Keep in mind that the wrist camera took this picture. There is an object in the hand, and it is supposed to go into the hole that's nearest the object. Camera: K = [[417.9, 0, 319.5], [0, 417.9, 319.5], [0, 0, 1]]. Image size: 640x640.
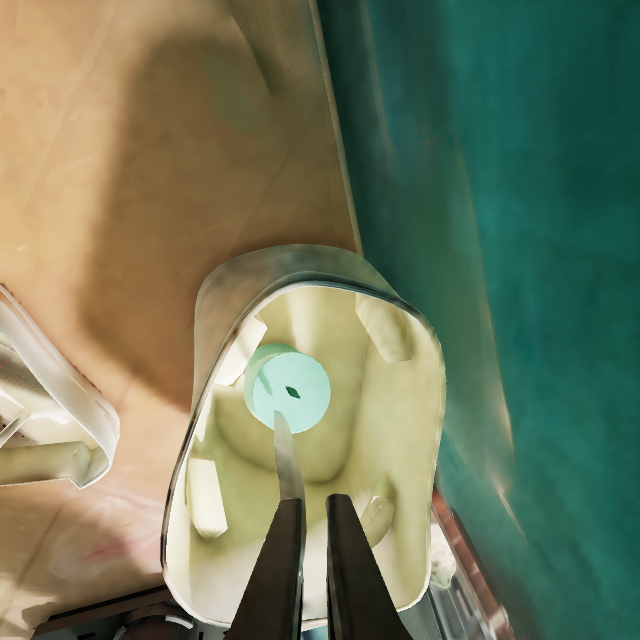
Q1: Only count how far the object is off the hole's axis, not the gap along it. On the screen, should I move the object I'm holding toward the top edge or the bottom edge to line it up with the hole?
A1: top
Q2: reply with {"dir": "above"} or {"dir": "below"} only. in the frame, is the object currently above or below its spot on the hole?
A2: {"dir": "below"}
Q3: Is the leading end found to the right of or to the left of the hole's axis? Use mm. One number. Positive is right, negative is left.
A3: -9
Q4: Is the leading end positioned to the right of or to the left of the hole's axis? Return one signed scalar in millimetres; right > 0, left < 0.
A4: -9
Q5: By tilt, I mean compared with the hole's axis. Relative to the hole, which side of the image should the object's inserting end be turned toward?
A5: Left
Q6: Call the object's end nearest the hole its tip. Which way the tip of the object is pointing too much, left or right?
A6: It points too much to the right.
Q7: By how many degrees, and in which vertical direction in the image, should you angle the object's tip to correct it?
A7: 2.7° down
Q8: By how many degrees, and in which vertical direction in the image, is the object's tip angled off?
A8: 2.7° up
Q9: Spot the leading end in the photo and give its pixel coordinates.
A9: (280, 413)
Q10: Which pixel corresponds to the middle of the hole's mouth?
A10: (292, 392)
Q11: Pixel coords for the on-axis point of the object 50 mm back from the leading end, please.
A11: (282, 432)
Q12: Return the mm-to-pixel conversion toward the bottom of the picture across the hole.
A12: 1.8
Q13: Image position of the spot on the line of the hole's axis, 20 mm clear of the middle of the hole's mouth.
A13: (302, 394)
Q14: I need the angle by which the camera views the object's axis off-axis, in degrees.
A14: 9.2 deg
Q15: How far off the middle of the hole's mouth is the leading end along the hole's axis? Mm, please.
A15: 6 mm
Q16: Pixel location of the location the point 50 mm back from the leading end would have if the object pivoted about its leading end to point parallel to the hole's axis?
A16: (306, 426)
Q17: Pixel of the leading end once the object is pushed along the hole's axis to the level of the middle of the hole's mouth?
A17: (277, 412)
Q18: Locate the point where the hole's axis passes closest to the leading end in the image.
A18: (295, 392)
